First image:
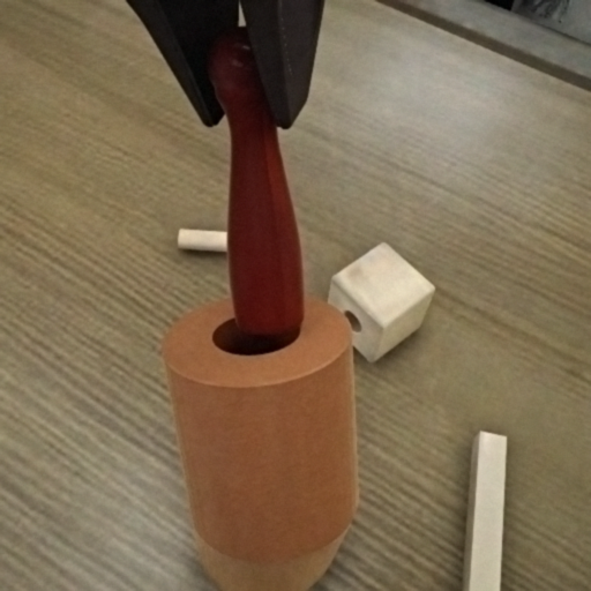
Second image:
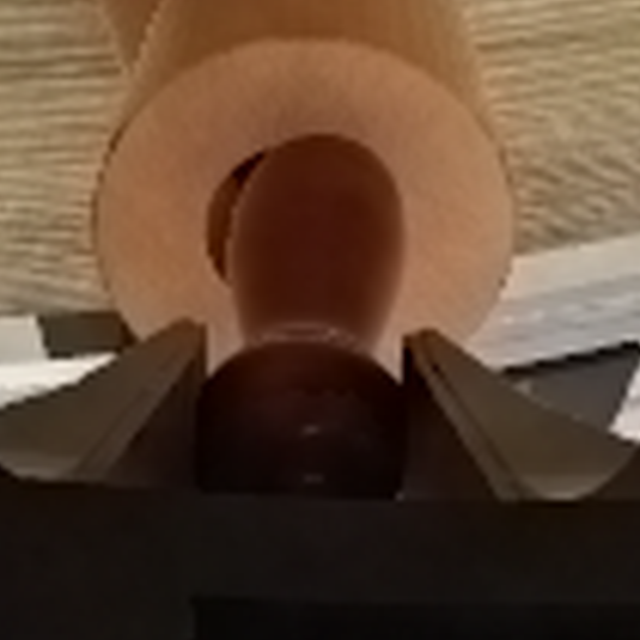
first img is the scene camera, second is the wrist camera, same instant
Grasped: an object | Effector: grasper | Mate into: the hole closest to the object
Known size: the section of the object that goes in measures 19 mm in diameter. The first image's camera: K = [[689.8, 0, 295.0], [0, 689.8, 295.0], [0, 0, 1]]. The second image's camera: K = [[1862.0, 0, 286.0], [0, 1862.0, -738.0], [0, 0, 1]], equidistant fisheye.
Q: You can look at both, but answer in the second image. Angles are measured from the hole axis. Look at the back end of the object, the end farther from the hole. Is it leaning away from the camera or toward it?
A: Toward it

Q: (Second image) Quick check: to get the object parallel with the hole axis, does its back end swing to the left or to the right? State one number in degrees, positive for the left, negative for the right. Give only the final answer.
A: -1.0

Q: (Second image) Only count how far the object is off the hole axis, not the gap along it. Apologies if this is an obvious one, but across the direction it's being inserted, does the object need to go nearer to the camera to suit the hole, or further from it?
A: further

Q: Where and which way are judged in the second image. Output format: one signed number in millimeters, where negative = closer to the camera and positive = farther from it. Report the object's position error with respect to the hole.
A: -4.4

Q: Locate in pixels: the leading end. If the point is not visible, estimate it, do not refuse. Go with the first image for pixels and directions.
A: x=270, y=321

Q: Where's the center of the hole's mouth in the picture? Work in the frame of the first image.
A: x=256, y=332

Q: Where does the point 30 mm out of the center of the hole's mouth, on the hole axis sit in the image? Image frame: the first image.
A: x=244, y=222

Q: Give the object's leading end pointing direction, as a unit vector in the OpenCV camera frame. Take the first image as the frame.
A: [0.06, 0.92, 0.38]

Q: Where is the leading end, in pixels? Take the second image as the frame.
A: x=321, y=203

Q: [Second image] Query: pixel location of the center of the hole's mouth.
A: x=304, y=232

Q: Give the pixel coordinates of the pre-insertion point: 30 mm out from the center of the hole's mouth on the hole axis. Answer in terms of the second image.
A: x=300, y=346

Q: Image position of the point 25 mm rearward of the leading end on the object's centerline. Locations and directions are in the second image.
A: x=316, y=281

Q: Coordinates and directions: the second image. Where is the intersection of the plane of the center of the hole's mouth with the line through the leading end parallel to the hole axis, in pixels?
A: x=321, y=199

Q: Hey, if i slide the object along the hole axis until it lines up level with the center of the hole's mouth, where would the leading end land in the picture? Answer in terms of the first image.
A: x=270, y=326
